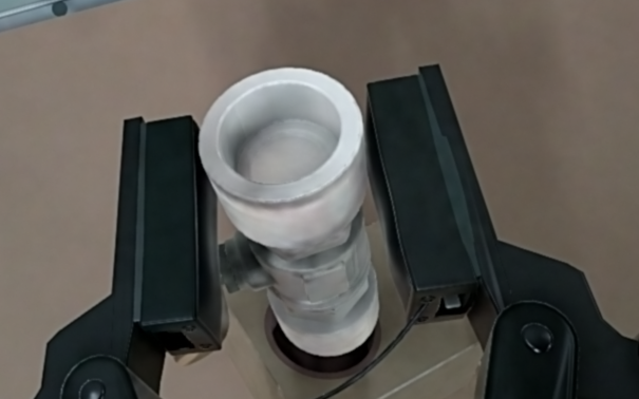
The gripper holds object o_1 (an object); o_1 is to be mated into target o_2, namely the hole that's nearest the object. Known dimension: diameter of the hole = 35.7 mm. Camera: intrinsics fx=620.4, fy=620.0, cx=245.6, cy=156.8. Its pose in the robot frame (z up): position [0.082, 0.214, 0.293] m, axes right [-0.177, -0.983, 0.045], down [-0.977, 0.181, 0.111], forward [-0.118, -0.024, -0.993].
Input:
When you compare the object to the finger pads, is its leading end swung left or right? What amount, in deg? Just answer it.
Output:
right, 1 degree
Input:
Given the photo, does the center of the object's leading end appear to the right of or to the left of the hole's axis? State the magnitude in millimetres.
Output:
right, 0.4 mm
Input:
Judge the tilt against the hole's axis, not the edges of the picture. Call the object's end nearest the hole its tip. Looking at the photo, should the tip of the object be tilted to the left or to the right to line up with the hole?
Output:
To the left.
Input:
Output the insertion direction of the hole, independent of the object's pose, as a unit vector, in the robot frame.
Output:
[-0.81, 0.14, -0.57]
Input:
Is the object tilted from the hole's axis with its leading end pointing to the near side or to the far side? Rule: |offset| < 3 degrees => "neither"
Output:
far side
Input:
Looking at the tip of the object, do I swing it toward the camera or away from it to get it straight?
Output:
Toward
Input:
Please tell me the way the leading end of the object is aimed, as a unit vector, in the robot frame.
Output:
[-0.67, -0.12, -0.73]
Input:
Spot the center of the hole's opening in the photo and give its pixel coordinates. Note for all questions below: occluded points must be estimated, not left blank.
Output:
[322, 325]
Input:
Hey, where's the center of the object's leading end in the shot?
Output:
[327, 305]
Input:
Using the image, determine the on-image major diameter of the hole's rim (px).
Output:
105 px
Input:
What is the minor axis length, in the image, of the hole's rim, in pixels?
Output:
87 px
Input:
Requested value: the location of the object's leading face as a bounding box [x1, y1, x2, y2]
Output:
[277, 259, 378, 356]
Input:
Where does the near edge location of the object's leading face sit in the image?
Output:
[321, 356]
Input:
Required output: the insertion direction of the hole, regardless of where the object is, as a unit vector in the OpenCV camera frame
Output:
[-0.02, 0.75, 0.66]
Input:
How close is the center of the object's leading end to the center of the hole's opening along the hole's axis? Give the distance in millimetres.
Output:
12.4 mm
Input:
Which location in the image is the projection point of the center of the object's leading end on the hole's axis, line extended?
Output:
[326, 304]
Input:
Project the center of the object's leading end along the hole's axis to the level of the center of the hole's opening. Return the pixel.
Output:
[323, 327]
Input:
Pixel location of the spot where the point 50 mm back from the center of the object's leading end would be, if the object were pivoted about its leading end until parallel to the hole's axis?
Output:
[345, 198]
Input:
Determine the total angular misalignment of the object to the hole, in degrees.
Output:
19 degrees
